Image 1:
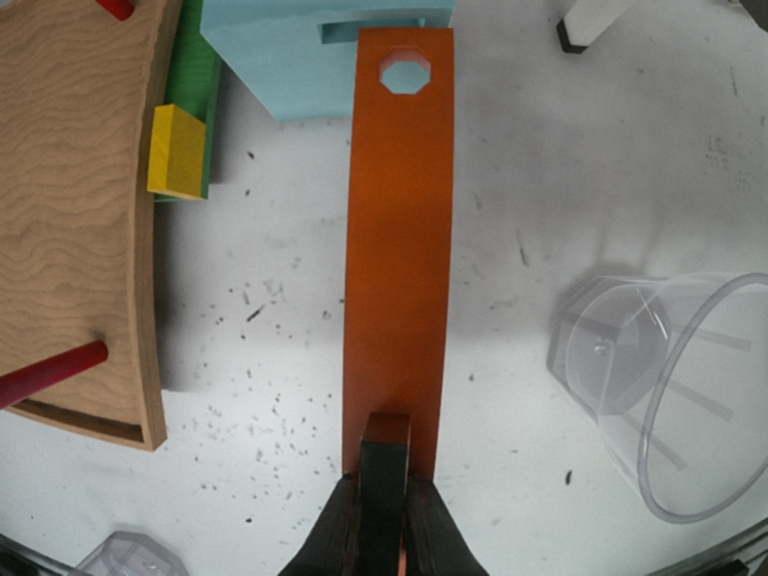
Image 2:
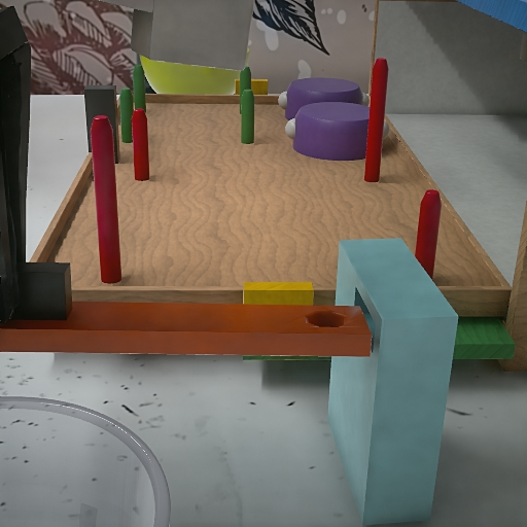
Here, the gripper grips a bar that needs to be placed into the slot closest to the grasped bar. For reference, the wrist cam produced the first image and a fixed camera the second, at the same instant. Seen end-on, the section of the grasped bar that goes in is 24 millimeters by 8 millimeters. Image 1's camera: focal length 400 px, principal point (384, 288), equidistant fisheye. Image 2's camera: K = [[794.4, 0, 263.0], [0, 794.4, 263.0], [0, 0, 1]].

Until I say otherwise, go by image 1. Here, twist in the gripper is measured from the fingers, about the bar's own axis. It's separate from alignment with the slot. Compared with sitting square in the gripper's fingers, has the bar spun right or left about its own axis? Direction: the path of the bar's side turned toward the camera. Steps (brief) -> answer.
Across its leading end, its midline runs from (360, 34) to (453, 35)
Square in the fingers, that would run from (360, 32) to (452, 37)
So it's rolled about 6° left
Final answer: Left
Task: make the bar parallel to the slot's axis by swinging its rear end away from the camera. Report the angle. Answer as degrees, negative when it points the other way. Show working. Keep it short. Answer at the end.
If it were straight, the bar would be seen about 60° from end-on
It's seen about 59° from end-on
Its rear end leans 60 - 59 = 1° towards the camera, so its leading end points away from the camera
Final answer: 1
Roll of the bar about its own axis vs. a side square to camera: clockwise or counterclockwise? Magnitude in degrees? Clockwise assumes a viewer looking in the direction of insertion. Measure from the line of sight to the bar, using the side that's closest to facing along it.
4° counterclockwise
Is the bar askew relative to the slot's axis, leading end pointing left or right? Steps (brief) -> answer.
Leading end at (406, 33)
50 mm back along its center line: (400, 221)
If it were straight, that would be at (420, 221)
The difference has a component of 19.8 px left
At about 4.21 px/mm, that's 19.8 / 4.21 = 4.7 mm
Its rear end leans asin(4.7 / 50) = 5° that way, so its leading end points right
Final answer: Right
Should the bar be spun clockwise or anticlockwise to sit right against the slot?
clockwise
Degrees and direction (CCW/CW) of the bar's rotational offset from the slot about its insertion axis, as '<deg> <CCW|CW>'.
6 CCW
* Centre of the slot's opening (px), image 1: (371, 30)
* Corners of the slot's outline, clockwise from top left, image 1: (316, 24), (425, 18), (421, 39), (322, 44)
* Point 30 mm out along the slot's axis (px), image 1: (377, 135)
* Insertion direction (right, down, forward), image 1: [-0.06, -0.99, -0.11]
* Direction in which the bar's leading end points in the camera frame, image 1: [0.04, -0.99, -0.09]
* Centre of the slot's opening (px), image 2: (363, 318)
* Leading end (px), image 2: (365, 330)
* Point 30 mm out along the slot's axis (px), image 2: (276, 322)
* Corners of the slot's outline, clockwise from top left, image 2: (355, 286), (375, 323), (372, 353), (353, 314)
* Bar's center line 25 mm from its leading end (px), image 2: (289, 329)
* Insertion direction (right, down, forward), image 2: [0.99, -0.03, 0.12]
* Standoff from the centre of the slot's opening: 1.8 mm
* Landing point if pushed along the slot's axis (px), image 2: (370, 330)
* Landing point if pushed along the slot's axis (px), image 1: (406, 28)
